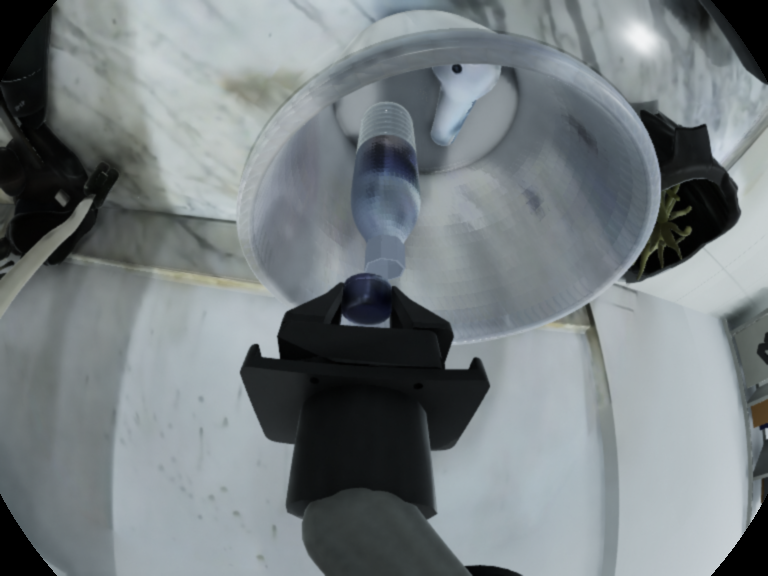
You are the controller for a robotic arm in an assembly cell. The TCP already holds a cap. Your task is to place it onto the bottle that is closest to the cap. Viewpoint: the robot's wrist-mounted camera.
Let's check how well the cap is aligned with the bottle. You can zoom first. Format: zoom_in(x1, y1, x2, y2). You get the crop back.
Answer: zoom_in(330, 220, 450, 340)
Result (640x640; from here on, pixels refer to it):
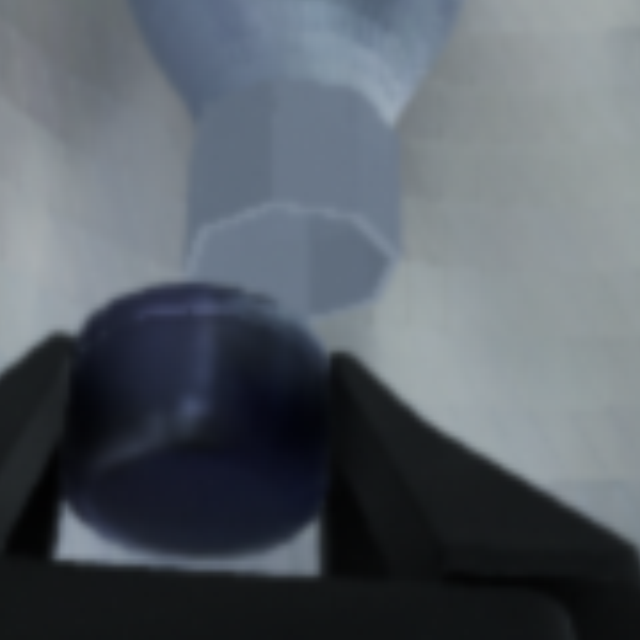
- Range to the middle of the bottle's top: 21.2 cm
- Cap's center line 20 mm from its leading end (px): (193, 480)
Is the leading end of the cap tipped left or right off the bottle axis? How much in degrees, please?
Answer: 0 degrees
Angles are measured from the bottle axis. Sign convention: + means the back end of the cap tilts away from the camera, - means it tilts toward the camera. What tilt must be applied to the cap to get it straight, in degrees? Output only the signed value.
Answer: +6
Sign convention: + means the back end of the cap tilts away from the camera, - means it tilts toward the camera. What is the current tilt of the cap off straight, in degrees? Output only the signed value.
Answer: -6
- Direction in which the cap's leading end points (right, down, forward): [0.02, -0.81, 0.58]
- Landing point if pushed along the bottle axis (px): (203, 292)
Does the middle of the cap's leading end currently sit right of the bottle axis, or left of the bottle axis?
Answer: Left
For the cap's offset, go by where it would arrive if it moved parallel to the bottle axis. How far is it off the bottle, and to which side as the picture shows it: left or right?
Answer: 11.8 mm to the left
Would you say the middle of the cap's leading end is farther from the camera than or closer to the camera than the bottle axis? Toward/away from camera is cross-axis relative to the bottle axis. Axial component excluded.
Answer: Farther
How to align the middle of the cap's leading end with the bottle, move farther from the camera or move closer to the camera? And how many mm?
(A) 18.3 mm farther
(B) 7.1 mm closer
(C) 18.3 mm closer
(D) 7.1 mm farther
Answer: B
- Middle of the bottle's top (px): (291, 266)
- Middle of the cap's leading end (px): (200, 351)
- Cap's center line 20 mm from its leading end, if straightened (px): (194, 487)
